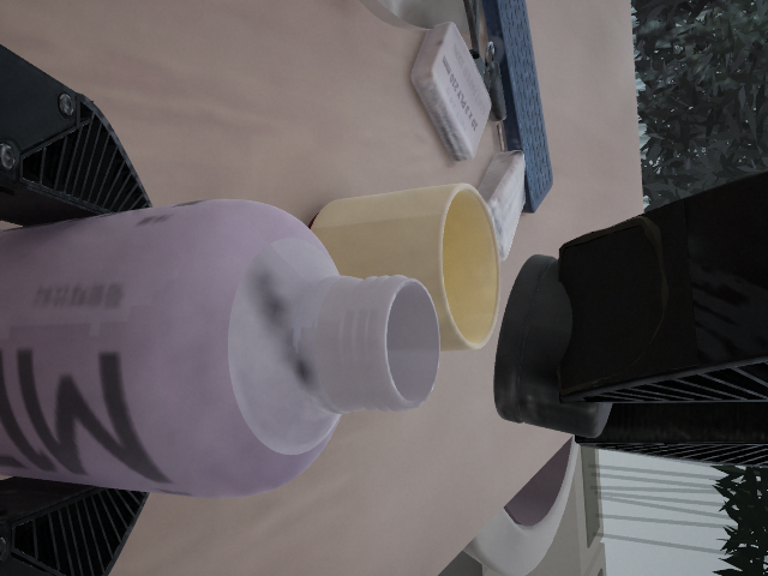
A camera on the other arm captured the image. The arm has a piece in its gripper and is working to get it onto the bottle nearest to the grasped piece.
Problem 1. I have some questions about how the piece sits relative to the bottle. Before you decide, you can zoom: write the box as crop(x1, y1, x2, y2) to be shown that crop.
crop(350, 190, 680, 520)
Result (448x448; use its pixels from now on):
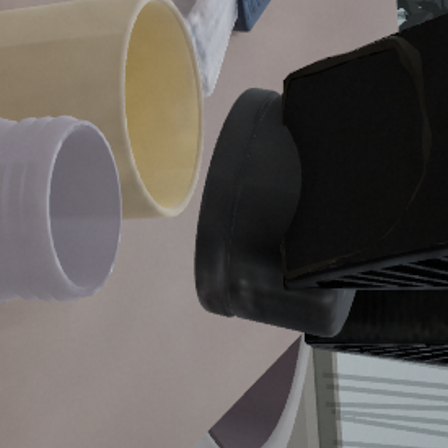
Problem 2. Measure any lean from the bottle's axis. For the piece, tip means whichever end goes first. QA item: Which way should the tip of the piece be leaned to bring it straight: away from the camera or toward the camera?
The tip should be leaned 4° away from the camera.
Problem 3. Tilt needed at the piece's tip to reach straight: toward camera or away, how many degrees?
Away, 4°
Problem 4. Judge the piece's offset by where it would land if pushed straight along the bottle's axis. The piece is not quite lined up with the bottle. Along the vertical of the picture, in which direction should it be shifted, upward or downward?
Downward
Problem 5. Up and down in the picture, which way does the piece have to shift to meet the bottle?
Down
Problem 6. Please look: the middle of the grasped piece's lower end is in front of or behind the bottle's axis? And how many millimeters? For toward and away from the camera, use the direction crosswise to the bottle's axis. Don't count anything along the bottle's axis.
8.3 mm behind
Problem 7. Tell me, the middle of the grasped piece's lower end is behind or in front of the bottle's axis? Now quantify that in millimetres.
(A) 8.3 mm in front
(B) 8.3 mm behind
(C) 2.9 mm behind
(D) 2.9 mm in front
B
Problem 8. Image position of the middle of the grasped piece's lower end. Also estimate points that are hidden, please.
[230, 199]
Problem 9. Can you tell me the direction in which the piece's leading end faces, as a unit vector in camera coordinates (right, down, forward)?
[-0.89, -0.18, 0.42]
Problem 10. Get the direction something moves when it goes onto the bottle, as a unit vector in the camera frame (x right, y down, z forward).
[-0.88, 0.05, 0.47]
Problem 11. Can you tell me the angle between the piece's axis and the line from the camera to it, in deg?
77
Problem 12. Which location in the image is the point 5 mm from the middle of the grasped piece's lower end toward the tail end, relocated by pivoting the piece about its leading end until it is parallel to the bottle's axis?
[266, 198]
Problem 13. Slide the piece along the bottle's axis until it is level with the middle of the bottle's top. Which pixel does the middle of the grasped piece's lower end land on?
[112, 201]
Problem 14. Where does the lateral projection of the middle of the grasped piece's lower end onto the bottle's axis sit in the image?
[210, 206]
